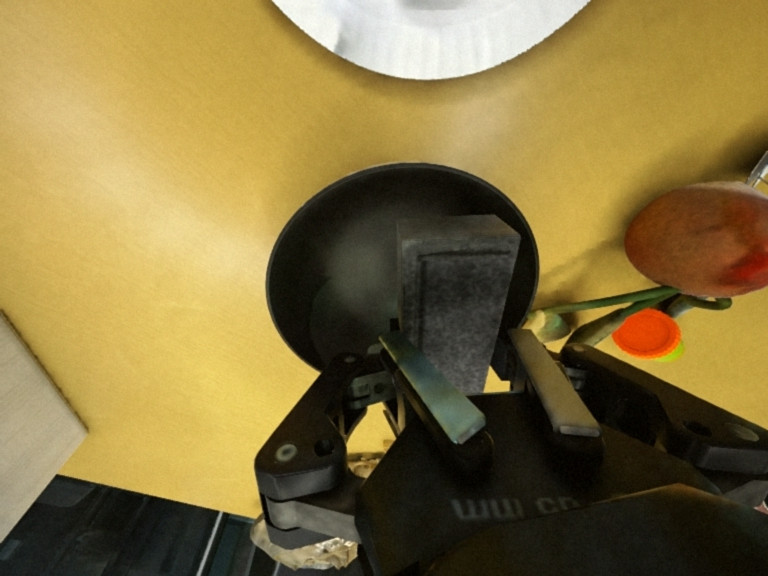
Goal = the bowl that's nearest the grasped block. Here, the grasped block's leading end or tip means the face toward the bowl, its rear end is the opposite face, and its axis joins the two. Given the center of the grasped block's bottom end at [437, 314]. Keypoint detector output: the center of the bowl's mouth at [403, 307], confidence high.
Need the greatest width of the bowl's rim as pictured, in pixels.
267 px
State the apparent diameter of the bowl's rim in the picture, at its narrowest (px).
216 px
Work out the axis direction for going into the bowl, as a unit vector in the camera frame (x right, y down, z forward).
[-0.05, -0.56, 0.83]
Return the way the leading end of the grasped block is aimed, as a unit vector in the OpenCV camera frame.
[-0.03, -0.52, 0.85]
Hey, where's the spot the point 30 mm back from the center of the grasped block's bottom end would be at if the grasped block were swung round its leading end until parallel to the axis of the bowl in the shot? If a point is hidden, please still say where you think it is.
[449, 351]
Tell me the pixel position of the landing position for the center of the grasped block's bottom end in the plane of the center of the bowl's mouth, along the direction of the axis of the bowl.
[435, 308]
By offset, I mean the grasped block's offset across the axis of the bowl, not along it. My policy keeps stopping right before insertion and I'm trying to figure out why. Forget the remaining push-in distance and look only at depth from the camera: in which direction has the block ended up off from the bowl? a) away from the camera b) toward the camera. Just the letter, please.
a
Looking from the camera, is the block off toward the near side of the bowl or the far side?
Far side
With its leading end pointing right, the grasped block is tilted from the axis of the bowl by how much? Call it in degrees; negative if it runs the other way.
1
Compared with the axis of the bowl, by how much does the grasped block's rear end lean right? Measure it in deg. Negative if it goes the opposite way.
-1
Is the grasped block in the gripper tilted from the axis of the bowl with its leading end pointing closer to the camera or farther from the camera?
farther
